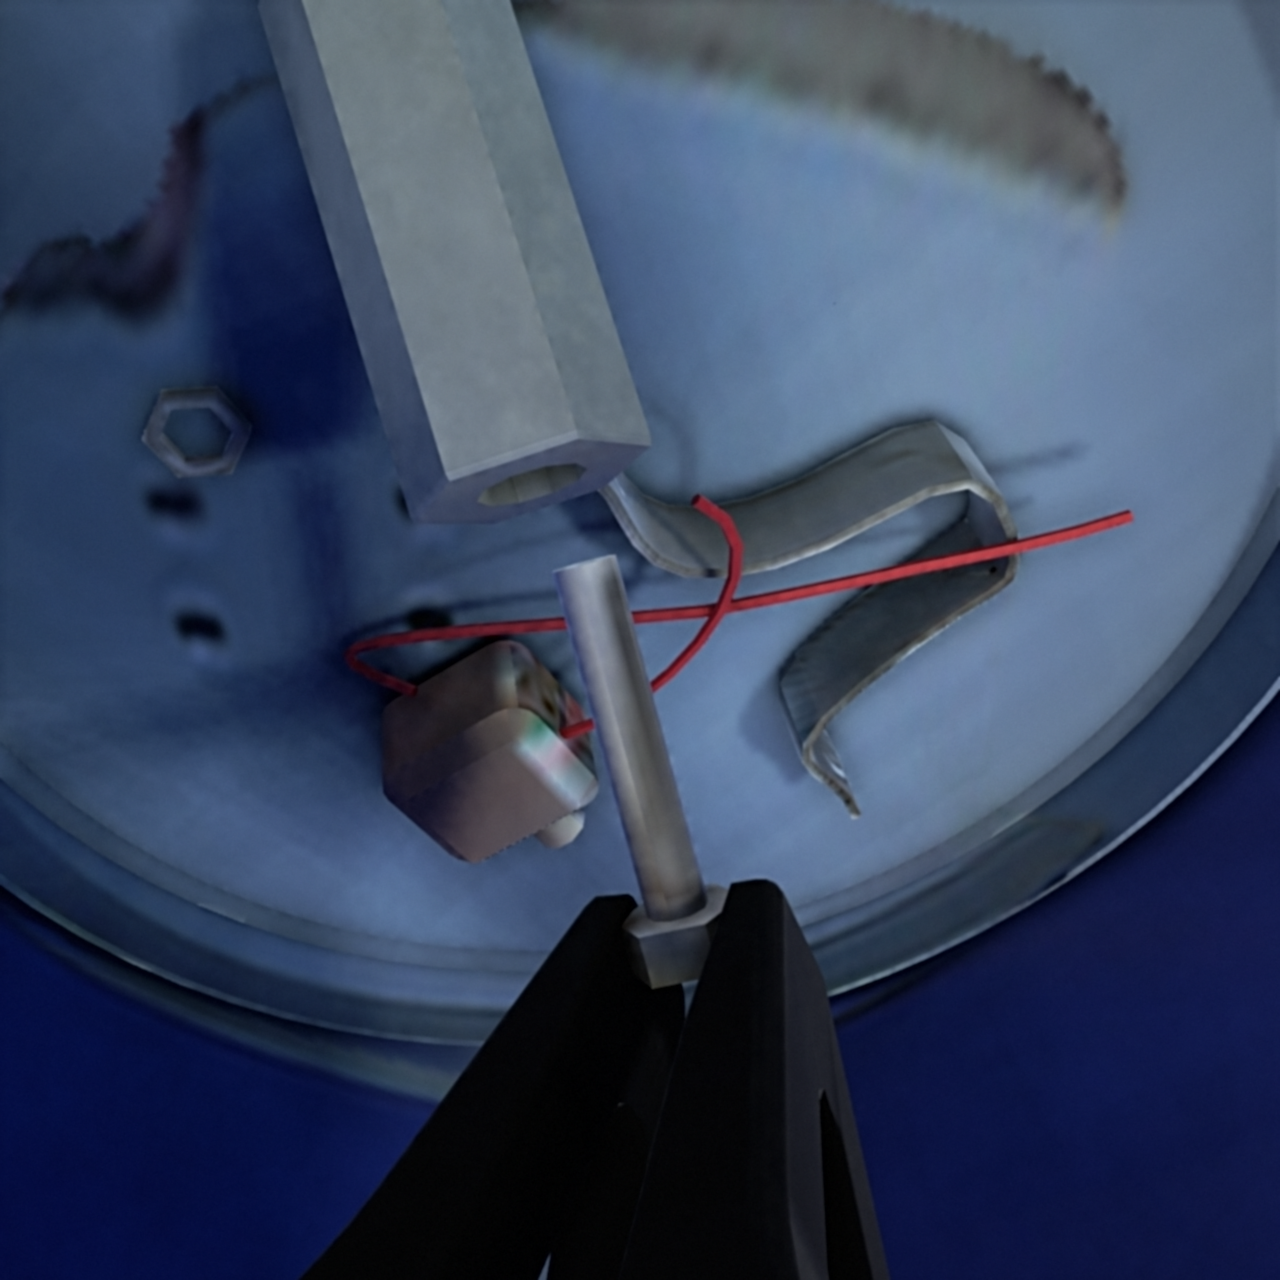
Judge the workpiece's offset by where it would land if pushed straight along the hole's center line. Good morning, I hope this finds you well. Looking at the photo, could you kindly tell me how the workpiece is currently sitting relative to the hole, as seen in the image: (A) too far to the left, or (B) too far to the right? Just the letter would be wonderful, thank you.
B
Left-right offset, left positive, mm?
-2 mm
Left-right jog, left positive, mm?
2 mm
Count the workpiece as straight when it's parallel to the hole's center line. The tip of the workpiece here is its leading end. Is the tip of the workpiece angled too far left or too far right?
Too far right
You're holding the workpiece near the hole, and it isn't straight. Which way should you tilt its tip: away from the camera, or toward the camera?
away
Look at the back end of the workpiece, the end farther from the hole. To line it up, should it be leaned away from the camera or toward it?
Toward it
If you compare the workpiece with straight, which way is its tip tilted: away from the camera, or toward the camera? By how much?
Toward the camera, 14 degrees
